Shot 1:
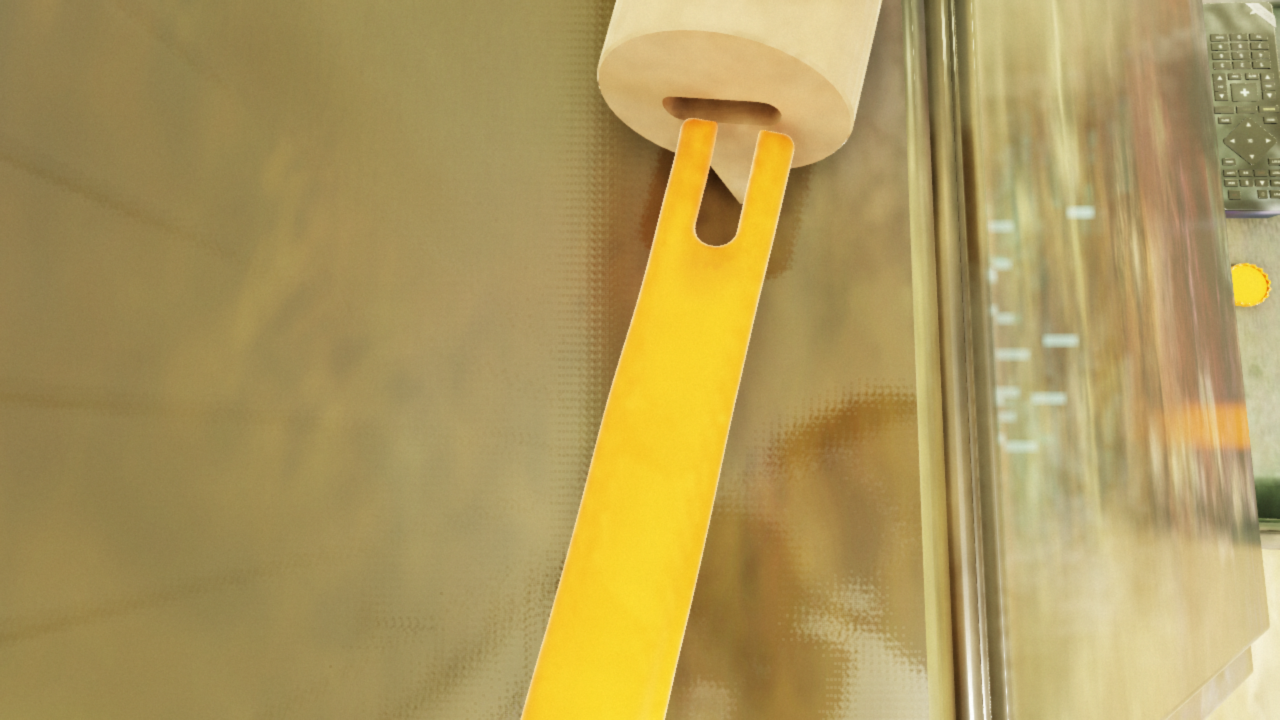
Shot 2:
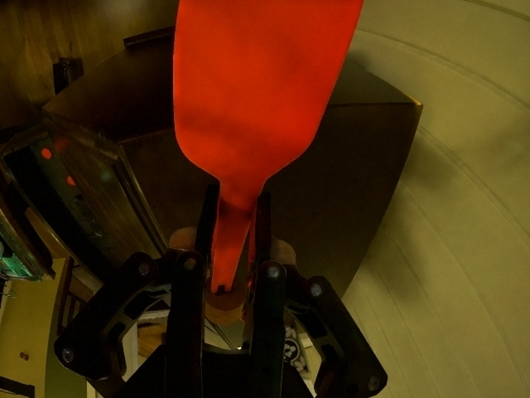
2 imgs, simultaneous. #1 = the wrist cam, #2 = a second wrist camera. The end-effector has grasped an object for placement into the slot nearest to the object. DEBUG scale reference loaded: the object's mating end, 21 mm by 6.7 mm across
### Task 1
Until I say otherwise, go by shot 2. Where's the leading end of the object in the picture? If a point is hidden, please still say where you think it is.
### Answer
(220, 289)
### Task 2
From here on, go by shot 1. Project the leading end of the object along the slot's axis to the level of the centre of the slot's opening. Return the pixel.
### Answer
(742, 116)
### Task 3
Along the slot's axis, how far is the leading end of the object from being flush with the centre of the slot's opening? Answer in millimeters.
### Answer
3 mm
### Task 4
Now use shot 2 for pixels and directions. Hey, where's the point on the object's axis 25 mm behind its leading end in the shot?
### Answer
(222, 282)
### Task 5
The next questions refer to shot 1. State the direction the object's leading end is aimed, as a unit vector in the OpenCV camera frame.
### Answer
[0.24, -0.93, 0.28]
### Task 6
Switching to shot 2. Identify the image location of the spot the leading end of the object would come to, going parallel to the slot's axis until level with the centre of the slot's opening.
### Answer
(220, 290)
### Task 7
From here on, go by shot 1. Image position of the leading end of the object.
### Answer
(739, 130)
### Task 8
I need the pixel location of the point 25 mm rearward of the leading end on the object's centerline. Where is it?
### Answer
(710, 250)
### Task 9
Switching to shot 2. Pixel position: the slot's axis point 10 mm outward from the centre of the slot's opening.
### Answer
(225, 286)
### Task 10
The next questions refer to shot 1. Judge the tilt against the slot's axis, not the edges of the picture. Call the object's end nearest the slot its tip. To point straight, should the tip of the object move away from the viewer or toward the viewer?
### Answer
toward
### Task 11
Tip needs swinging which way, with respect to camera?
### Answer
Toward the camera.
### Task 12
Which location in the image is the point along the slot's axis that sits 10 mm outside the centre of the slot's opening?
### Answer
(708, 161)
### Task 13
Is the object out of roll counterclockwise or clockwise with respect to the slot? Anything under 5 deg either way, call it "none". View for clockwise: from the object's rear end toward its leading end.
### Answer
clockwise
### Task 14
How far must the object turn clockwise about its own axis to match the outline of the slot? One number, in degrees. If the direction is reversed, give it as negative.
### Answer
-14
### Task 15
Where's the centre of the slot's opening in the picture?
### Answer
(721, 111)
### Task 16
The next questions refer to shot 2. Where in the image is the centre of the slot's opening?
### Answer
(224, 290)
